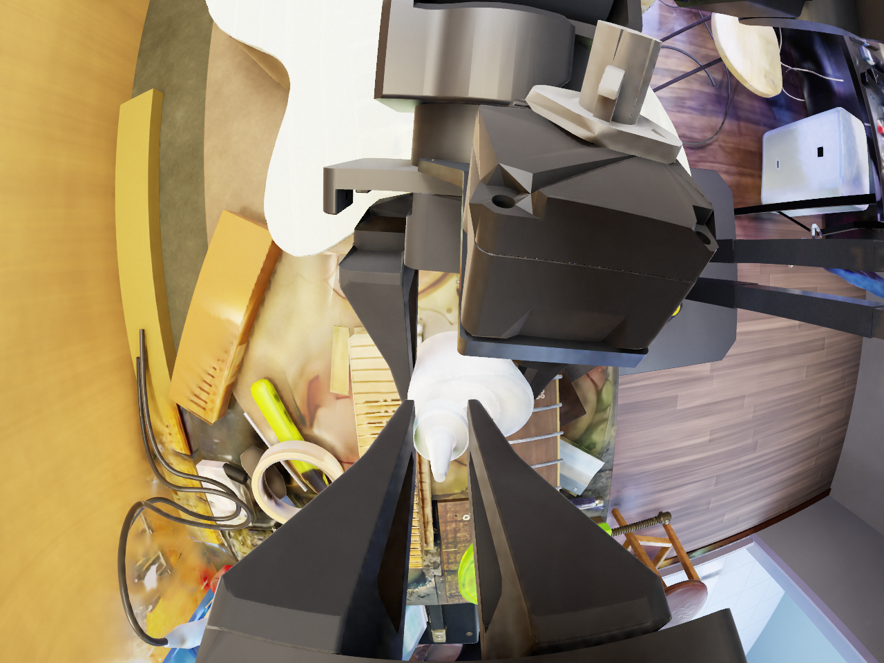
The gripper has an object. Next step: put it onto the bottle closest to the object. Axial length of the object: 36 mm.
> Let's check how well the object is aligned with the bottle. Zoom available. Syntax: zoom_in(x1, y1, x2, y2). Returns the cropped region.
zoom_in(350, 360, 520, 530)
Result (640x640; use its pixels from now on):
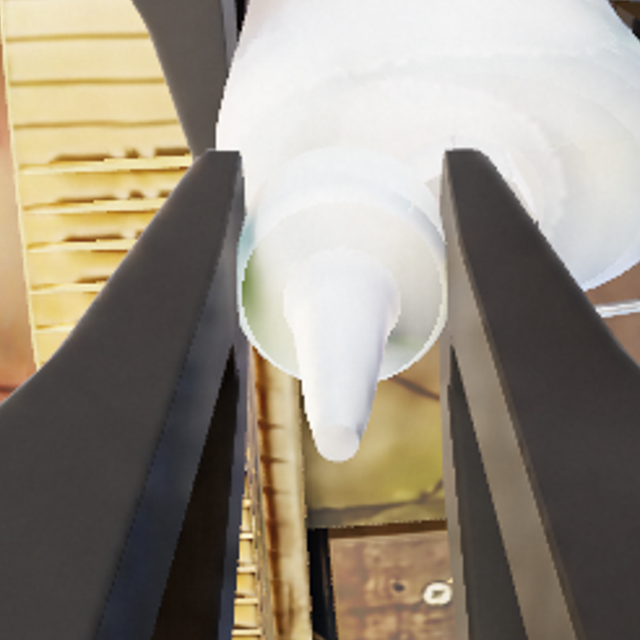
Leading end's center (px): [343, 244]
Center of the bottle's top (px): [464, 235]
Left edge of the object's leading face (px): [241, 252]
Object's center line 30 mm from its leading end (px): [338, 404]
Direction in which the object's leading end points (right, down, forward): [0.01, -0.09, 1.00]
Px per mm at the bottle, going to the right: 12.2
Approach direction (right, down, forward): [0.00, -0.17, 0.98]
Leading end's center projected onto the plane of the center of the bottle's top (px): [343, 230]
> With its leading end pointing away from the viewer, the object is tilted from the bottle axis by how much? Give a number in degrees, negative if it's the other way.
5
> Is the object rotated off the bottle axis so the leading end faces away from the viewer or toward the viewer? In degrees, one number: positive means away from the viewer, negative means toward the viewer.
5
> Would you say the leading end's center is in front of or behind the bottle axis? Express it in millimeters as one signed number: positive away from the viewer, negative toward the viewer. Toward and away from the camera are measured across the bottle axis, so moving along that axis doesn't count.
-1.4
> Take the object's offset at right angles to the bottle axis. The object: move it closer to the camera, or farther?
Farther
